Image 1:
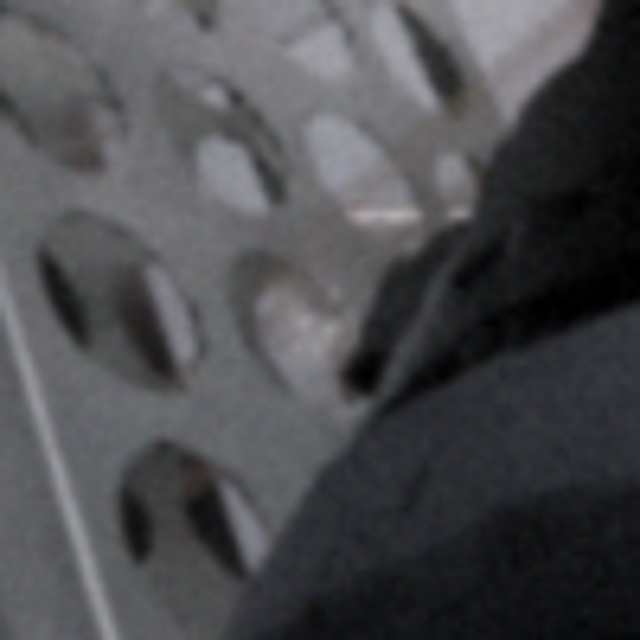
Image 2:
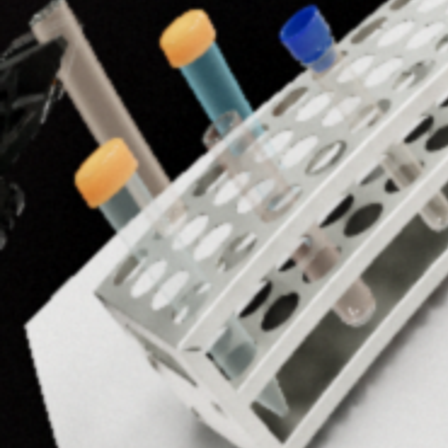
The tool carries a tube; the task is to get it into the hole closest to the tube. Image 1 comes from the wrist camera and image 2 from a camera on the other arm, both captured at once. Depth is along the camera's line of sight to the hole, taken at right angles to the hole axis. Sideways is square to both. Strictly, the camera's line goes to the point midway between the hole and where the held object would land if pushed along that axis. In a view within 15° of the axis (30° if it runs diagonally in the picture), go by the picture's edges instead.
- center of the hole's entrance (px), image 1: [298, 333]
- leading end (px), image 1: [291, 335]
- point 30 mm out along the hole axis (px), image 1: [531, 155]
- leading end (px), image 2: [178, 229]
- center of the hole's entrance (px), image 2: [190, 231]
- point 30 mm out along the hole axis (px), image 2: [147, 171]
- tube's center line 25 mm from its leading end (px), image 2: [144, 178]
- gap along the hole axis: 2 mm
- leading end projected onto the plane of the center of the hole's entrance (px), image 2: [181, 234]
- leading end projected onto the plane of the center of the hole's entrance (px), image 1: [272, 350]
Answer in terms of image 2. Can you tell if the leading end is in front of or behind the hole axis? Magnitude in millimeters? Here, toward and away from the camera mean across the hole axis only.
4 mm behind
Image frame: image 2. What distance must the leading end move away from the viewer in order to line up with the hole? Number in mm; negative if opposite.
-4
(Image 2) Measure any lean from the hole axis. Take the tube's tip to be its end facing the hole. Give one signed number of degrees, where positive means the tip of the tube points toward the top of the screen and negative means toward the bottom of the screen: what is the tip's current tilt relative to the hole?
-2
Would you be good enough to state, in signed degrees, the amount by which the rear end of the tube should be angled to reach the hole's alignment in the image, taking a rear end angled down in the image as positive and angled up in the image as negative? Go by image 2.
+2°
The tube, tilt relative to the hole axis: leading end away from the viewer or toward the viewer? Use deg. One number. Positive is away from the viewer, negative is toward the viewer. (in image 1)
-1
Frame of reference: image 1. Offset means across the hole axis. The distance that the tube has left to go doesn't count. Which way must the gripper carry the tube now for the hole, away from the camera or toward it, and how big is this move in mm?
Away from the camera, 5 mm.
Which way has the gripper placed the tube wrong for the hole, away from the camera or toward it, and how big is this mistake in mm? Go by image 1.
Toward the camera, 5 mm.
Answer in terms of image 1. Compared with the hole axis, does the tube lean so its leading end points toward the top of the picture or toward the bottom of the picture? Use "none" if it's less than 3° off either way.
none
